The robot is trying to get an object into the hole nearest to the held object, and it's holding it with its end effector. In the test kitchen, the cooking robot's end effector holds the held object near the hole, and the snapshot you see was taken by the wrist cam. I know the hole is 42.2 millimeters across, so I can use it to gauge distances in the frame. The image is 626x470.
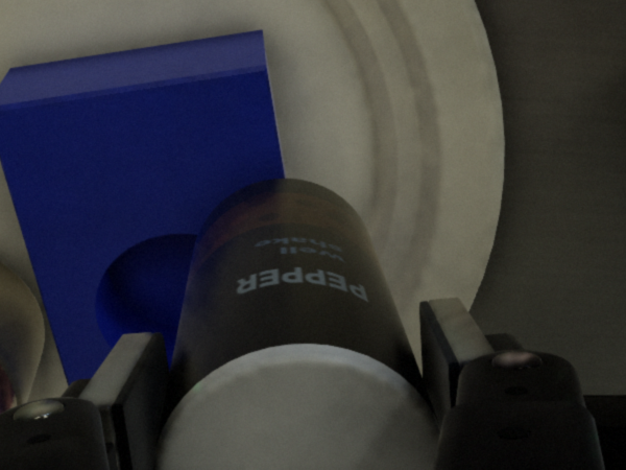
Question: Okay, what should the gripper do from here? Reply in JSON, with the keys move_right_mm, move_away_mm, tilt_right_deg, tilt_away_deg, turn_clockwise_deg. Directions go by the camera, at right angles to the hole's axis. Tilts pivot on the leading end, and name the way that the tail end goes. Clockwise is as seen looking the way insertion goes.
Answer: {"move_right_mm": -23.6, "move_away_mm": 25.2, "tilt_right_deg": 2, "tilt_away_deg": 10, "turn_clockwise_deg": 0}
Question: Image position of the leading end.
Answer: (283,265)
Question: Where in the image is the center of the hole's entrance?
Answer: (181,308)
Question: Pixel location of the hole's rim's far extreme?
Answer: (183,378)
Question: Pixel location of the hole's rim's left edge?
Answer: (95,309)
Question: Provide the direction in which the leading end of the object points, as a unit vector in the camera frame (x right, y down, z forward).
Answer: [-0.07, -0.25, 0.97]
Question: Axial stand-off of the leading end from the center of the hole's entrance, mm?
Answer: 22.3 mm
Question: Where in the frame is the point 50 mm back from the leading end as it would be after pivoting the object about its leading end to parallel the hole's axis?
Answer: (298,412)
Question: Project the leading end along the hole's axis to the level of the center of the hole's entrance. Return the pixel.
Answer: (279,218)
